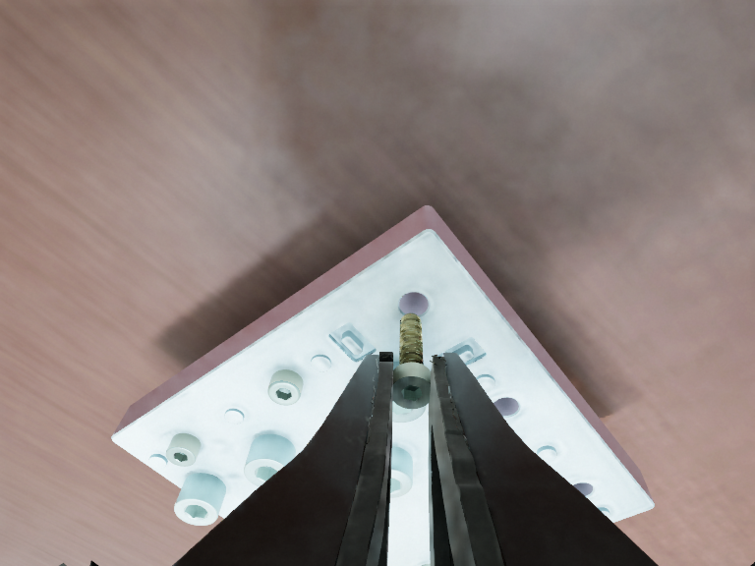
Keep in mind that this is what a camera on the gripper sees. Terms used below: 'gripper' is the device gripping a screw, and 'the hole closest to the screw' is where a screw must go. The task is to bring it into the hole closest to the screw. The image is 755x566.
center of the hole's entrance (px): (413, 305)
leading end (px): (410, 319)
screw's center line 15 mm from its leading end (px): (411, 361)
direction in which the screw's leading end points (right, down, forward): [0.04, -0.51, 0.86]
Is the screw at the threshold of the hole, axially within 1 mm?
yes
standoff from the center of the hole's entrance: 0.8 mm
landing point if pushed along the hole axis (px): (410, 317)
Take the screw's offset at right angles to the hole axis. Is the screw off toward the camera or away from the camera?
away from the camera
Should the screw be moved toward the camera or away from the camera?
toward the camera
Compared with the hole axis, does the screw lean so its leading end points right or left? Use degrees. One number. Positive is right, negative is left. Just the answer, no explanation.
-1
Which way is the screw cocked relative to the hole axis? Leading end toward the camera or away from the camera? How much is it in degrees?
away, 2 degrees
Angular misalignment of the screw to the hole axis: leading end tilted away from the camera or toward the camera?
away
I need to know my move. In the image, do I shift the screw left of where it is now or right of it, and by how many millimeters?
Right of it, 0.8 mm
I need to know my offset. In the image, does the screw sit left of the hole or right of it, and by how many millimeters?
Left of it, 0.8 mm
